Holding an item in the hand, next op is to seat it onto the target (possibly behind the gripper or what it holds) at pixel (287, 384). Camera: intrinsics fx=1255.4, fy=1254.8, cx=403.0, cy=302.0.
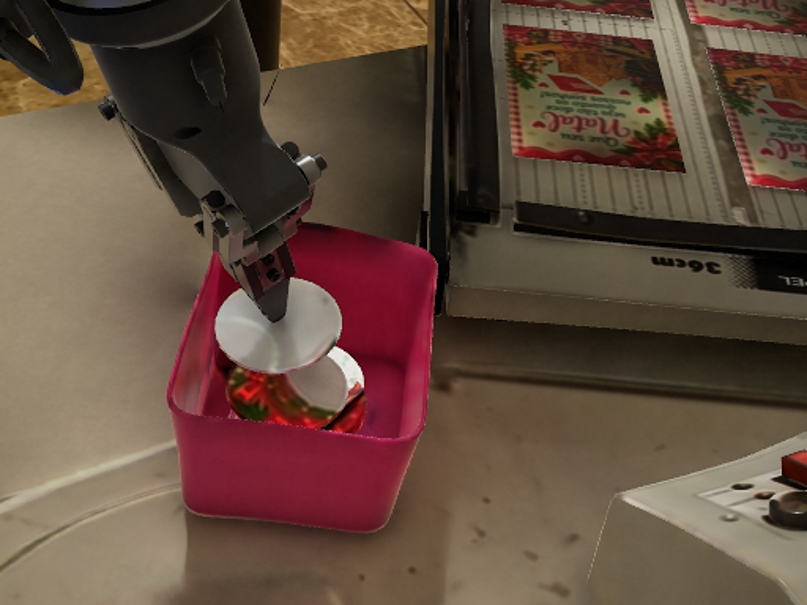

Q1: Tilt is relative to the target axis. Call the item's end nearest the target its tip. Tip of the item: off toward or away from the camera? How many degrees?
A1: Away, 6°

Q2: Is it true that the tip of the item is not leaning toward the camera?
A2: Yes

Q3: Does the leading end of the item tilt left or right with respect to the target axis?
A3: right

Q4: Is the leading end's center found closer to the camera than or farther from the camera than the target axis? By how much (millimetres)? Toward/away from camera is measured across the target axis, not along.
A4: farther, 5 mm

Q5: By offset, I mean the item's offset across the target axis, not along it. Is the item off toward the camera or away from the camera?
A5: away from the camera

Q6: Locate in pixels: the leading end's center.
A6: (278, 325)

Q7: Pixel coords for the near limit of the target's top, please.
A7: (284, 430)

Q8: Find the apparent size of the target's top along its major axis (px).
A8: 123 px

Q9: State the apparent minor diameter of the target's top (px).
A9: 86 px

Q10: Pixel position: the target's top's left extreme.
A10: (225, 381)

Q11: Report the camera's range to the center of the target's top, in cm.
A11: 54.7 cm

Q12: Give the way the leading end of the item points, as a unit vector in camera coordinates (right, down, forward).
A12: [-0.01, 0.68, 0.73]

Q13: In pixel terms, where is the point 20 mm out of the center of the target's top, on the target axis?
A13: (289, 351)

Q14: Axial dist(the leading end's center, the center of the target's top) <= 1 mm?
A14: no

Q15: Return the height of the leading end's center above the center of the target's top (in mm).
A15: 30 mm

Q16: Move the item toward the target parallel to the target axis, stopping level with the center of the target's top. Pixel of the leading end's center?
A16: (276, 376)

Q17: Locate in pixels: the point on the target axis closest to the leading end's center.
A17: (290, 334)

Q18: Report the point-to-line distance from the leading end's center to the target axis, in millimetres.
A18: 7 mm

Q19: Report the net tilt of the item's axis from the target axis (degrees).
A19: 8°
